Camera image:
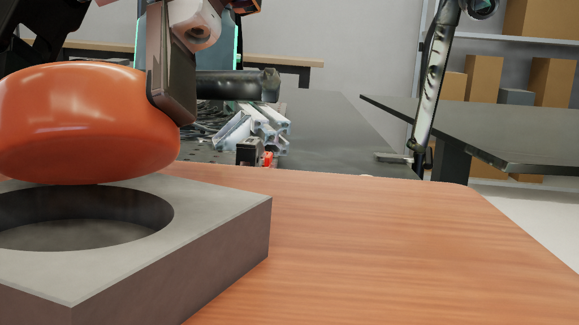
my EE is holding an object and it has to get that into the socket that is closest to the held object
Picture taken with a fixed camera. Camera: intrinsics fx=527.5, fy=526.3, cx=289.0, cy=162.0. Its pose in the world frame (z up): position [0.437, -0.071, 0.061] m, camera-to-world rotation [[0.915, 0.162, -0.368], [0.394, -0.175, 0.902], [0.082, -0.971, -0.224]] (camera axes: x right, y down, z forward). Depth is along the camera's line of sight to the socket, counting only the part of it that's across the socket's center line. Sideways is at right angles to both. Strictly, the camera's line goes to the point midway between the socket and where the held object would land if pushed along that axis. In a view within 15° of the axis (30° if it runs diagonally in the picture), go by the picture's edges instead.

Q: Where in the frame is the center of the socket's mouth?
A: (72, 212)
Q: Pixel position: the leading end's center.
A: (89, 163)
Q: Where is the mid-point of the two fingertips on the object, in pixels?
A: (88, 148)
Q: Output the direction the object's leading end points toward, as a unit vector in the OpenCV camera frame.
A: [0.15, 0.96, -0.25]
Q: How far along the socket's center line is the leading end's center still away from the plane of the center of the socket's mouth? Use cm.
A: 1.5 cm
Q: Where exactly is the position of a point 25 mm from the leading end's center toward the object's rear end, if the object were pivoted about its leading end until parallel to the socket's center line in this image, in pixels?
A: (89, 87)
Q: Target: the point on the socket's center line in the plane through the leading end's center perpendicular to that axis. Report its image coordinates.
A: (71, 166)
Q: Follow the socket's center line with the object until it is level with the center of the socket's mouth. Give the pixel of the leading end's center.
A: (89, 208)
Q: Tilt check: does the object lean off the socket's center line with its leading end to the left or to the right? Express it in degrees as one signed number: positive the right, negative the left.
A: 2
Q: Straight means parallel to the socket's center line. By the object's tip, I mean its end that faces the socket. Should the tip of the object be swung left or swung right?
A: It should be swung left.
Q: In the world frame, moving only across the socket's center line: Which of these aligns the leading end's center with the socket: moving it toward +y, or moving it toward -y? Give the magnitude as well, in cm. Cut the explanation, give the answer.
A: -y, 0.6 cm
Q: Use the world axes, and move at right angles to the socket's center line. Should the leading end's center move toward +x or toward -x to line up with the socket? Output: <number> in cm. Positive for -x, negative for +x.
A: 0.2
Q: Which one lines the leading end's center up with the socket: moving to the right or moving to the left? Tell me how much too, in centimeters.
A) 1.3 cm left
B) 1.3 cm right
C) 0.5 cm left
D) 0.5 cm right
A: C
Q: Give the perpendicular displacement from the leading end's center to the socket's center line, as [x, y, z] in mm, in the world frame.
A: [-1.6, -6.0, 0.0]
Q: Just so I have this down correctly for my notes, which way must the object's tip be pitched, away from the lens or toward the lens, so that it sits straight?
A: Away
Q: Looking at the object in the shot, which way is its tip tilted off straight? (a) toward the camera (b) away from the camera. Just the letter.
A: a
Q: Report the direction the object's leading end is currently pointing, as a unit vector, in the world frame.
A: [0.39, -0.33, -0.86]
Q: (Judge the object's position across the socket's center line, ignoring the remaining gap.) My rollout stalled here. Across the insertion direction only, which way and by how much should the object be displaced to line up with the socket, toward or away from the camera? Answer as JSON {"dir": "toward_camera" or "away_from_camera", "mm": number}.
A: {"dir": "toward_camera", "mm": 3}
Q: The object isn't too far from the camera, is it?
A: Yes, it is.
